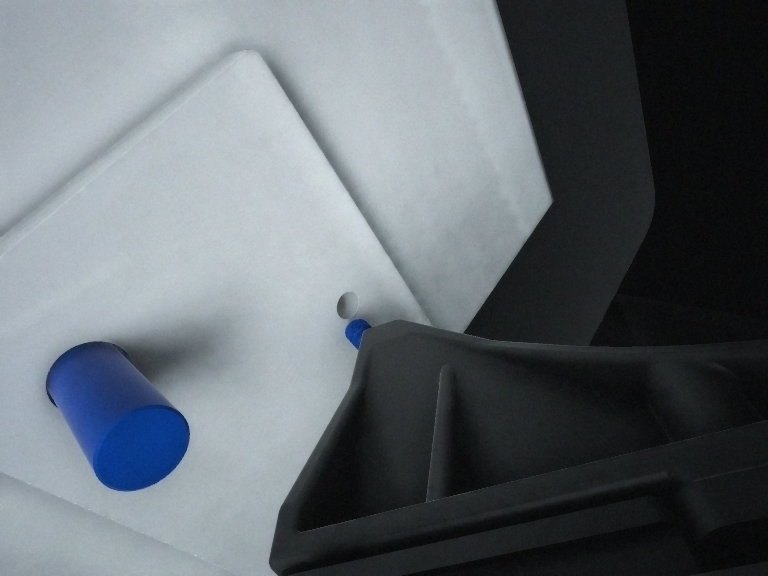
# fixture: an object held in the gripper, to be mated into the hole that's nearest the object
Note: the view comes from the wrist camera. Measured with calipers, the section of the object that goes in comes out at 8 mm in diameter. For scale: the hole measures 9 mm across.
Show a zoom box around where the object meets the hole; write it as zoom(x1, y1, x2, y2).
zoom(300, 280, 400, 380)
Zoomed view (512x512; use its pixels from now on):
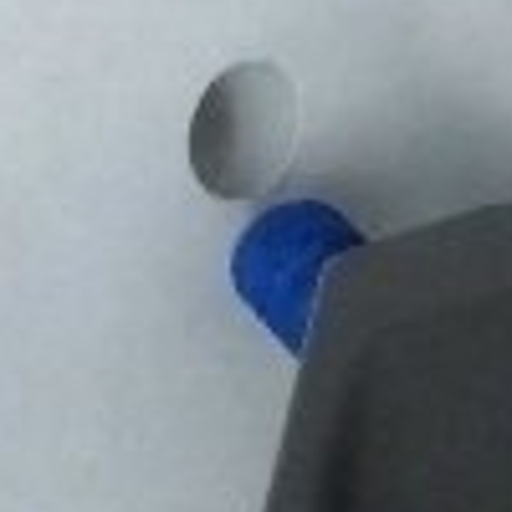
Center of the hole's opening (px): [247, 130]
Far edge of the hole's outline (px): [295, 150]
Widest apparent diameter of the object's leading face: 131 px
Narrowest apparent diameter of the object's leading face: 104 px
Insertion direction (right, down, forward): [-0.68, -0.21, 0.70]
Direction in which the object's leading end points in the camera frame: [-0.46, -0.36, 0.81]
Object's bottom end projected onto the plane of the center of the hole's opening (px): [243, 234]
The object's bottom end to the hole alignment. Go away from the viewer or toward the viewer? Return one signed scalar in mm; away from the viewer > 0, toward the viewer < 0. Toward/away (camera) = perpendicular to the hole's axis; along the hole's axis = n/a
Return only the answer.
-3.1
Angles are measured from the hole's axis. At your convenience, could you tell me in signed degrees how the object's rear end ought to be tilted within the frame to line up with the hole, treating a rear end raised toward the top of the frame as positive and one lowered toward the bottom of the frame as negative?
+13°
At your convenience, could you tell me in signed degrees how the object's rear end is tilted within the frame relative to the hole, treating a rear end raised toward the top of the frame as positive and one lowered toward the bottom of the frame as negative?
-13°
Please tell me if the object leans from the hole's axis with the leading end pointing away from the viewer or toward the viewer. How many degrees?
11° away
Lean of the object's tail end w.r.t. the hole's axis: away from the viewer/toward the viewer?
Toward
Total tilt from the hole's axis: 17°
